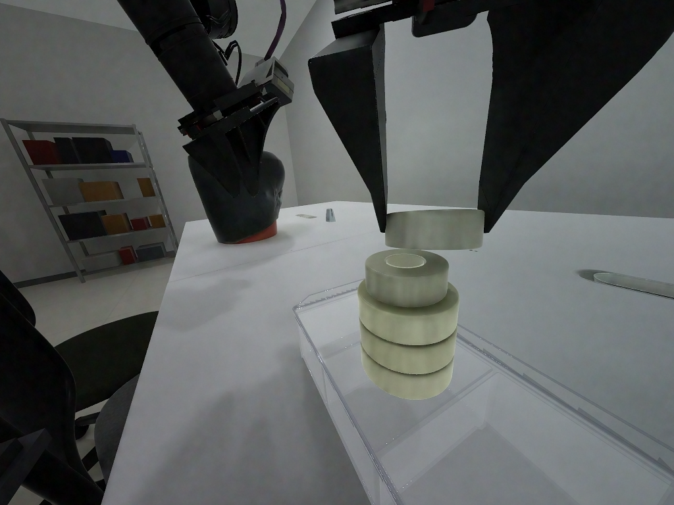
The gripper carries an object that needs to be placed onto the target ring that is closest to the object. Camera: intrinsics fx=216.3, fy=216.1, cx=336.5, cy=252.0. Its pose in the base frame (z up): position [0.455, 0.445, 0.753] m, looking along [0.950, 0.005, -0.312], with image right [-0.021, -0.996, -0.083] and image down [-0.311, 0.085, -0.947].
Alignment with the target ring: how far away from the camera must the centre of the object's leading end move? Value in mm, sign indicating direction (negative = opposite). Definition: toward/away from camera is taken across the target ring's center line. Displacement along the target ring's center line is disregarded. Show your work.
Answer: Bottom at (429, 246), target ring at (404, 260)
Gap along the axis ≈ 10.5 mm
Pushed straight on, it lands at (428, 264)
Its miss has a component of 3.0 px closer to the camera
Scale that way ≈ 0.63 px/mm
Offset = 3.0 / 0.63 = 4.8 mm
Final answer: 4.8

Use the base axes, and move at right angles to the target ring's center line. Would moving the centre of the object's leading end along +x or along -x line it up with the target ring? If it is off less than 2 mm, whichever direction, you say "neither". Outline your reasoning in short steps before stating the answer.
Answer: Move right ≈ -13.1 mm, along [-0.36, -0.93, 0.00]
Move farther from the camera ≈ 4.9 mm, along [0.93, -0.36, 0.00]
x: -13.1 × -0.36 + 4.9 × 0.93 = 9.3 mm
Final answer: +x

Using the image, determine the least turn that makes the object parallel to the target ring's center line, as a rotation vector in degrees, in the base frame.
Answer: [-4, -12, 0]

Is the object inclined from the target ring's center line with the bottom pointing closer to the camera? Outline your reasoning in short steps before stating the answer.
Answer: If it were straight, the object would be seen about 73° from end-on
It's seen about 85° from end-on
Its upper end leans 85 - 73 = 12° farther from the camera, so its bottom points closer to the camera
Final answer: Yes

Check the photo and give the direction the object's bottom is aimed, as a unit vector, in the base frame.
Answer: [-0.20, 0.07, -0.98]

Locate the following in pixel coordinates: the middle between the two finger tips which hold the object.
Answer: (428, 216)

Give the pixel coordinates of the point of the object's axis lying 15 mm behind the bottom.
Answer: (430, 218)

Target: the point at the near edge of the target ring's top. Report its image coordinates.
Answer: (401, 276)

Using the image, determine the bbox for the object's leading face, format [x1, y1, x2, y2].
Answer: [385, 243, 482, 250]

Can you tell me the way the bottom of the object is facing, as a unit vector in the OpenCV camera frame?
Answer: [0.01, 0.99, 0.11]

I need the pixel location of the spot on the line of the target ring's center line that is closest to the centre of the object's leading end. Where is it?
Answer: (404, 243)
